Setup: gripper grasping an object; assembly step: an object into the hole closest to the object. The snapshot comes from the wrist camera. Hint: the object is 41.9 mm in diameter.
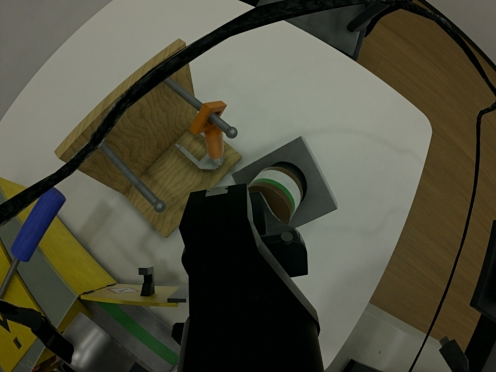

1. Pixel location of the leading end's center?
[279, 187]
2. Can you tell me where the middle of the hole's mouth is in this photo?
[282, 186]
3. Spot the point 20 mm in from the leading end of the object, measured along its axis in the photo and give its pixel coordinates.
[270, 200]
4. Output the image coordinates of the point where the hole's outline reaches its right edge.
[307, 187]
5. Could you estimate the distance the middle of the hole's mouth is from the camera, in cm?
22.7 cm
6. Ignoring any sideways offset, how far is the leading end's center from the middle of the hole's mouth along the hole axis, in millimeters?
Unclear from nearly end-on: about 0 to 20 mm. A side view would help.
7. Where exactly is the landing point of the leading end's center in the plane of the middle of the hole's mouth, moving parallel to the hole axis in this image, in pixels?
[282, 186]
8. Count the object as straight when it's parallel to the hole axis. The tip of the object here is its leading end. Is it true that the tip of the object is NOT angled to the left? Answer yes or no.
yes
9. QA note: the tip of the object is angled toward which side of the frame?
Right
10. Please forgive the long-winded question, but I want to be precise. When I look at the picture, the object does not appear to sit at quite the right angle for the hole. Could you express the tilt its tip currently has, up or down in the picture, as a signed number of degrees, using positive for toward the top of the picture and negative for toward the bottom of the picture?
+25.0°
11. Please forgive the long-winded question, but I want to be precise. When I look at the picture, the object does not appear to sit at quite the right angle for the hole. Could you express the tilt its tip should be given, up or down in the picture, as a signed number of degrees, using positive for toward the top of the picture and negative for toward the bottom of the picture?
-25.0°
